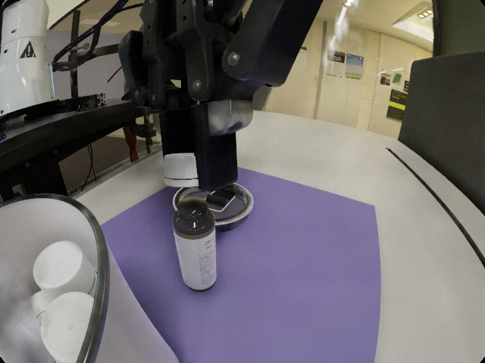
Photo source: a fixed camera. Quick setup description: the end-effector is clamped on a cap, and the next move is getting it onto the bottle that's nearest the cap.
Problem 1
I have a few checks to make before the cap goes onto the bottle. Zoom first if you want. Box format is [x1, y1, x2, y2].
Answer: [140, 140, 240, 240]
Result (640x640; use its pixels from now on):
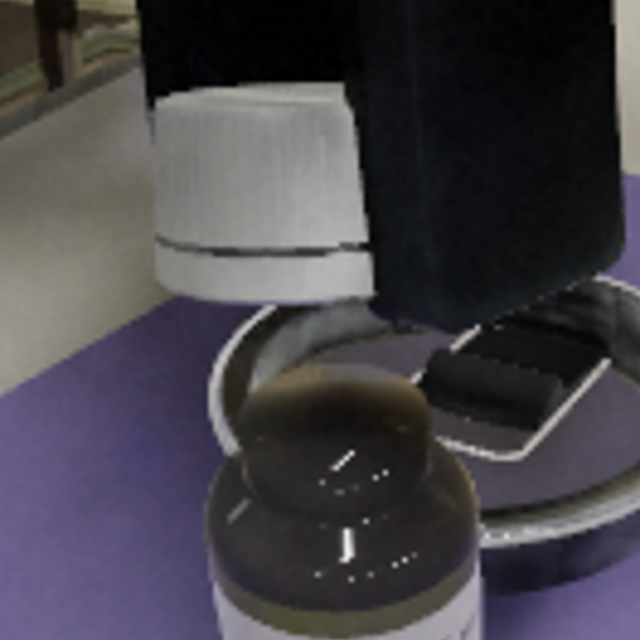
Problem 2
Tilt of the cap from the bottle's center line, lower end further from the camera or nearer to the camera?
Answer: Nearer
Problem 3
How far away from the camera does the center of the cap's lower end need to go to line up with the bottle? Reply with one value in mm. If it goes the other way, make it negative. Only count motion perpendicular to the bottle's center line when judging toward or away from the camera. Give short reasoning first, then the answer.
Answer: Lower end at (300, 272), bottle at (333, 414)
Gap along the axis ≈ 14.7 mm
Pushed straight on, it lands at (312, 433)
Its miss has a component of 17.9 px nearer to the camera
Scale that way ≈ 6.91 px/mm
Offset = 17.9 / 6.91 = 2.6 mm
Final answer: +2.6
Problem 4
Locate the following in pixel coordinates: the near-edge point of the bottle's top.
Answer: (339, 472)
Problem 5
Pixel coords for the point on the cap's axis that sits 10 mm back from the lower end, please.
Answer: (295, 139)
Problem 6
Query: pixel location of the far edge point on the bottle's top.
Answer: (328, 362)
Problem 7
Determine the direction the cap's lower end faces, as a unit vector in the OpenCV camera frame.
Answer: [-0.01, 0.98, 0.21]
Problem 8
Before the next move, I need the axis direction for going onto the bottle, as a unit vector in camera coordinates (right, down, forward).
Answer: [-0.07, 0.89, 0.46]
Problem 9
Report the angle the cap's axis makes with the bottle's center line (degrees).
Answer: 16°
